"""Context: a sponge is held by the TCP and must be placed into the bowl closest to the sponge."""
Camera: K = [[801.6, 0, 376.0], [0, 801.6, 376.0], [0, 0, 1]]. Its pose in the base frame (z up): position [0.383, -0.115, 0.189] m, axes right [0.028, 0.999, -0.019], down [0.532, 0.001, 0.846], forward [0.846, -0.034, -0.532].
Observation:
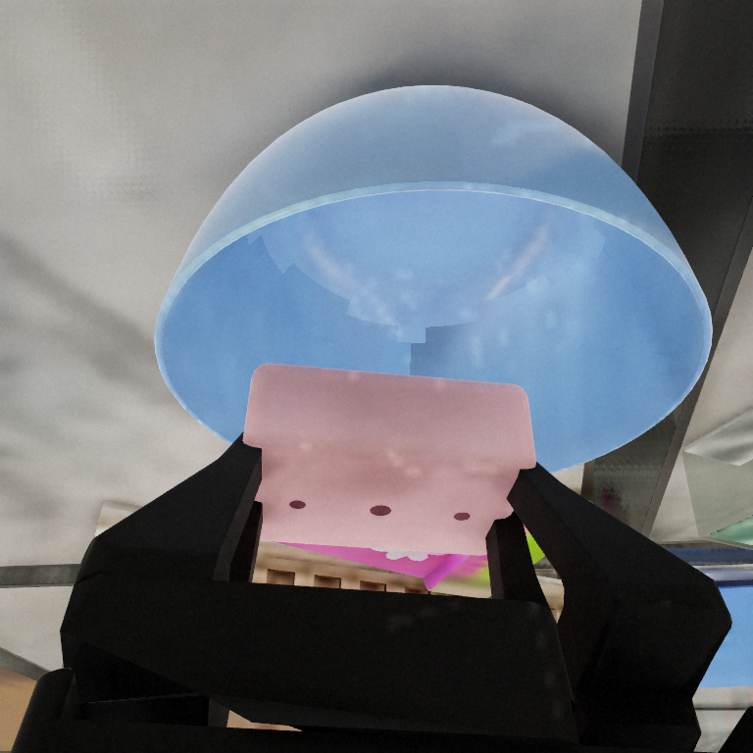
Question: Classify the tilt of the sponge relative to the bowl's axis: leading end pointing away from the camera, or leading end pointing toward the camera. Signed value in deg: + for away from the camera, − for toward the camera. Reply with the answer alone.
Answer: +6

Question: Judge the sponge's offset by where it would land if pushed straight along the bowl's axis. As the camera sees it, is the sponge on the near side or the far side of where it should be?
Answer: the near side

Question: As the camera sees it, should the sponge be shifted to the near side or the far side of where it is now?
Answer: the far side

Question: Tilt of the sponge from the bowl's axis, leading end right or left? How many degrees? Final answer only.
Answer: 0°

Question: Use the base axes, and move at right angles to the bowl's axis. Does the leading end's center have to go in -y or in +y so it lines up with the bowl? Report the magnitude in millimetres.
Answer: 12.2 mm +y

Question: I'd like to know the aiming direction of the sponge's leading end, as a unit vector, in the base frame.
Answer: [0.10, -0.01, -0.99]

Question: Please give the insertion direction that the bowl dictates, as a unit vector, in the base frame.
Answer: [0.00, 0.00, -1.00]

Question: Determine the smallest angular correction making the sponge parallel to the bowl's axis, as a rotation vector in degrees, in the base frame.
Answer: [0, 6, 0]
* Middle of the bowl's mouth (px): (427, 380)
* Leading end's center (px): (381, 422)
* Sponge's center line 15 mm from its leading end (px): (380, 474)
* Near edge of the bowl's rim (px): (435, 190)
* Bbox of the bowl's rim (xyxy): [163, 192, 702, 487]
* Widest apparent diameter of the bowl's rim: 539 px
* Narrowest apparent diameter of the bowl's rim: 295 px
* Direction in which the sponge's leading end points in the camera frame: [0.01, -0.79, 0.62]
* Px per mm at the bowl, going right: 3.6
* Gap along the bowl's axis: 21.6 mm
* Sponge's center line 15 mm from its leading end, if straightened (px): (380, 478)
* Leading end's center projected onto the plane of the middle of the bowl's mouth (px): (382, 350)
